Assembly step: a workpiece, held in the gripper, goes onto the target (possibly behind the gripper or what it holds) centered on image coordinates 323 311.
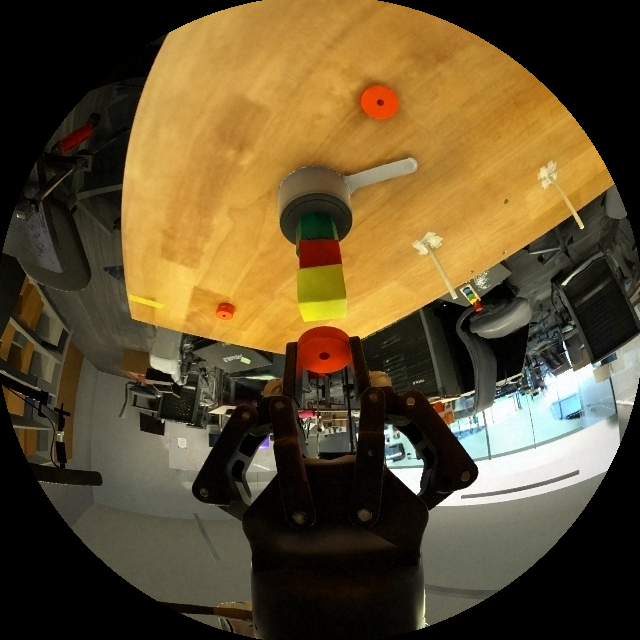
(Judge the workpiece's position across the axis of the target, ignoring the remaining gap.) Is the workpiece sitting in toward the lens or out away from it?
in
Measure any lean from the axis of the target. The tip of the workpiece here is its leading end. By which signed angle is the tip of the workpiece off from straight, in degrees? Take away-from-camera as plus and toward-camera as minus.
+21.1°
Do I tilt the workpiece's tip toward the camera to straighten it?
Yes.
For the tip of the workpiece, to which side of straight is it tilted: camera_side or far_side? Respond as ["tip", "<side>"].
["tip", "far_side"]
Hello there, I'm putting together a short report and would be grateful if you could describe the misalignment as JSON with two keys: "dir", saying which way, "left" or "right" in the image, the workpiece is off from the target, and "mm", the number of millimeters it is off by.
{"dir": "left", "mm": 2}
